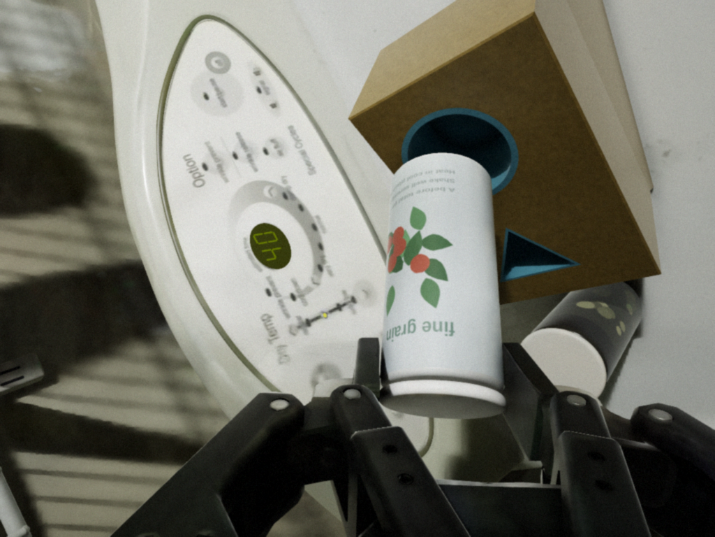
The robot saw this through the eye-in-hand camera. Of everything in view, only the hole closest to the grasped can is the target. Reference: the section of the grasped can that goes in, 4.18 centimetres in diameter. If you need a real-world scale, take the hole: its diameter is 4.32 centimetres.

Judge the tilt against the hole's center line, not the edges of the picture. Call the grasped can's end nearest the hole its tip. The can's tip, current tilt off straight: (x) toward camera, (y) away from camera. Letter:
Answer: x
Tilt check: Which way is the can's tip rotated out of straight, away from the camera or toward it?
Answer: The tip is rotated 11° toward the camera.
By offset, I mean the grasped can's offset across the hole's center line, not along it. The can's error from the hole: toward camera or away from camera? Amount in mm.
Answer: Away from camera, 5 mm.
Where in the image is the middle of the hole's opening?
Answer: (457,159)
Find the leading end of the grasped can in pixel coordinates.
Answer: (440,183)
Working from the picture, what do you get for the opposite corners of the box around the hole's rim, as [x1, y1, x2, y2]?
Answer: [407, 114, 511, 197]
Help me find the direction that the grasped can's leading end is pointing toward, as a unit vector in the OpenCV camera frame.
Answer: [0.09, -0.89, 0.45]
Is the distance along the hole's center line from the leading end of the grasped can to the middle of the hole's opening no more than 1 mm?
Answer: no
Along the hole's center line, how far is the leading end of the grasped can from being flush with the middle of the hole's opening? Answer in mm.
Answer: 12 mm
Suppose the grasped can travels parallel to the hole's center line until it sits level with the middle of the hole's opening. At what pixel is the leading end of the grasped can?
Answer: (444,165)
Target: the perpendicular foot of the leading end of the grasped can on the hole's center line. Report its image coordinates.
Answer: (453,177)
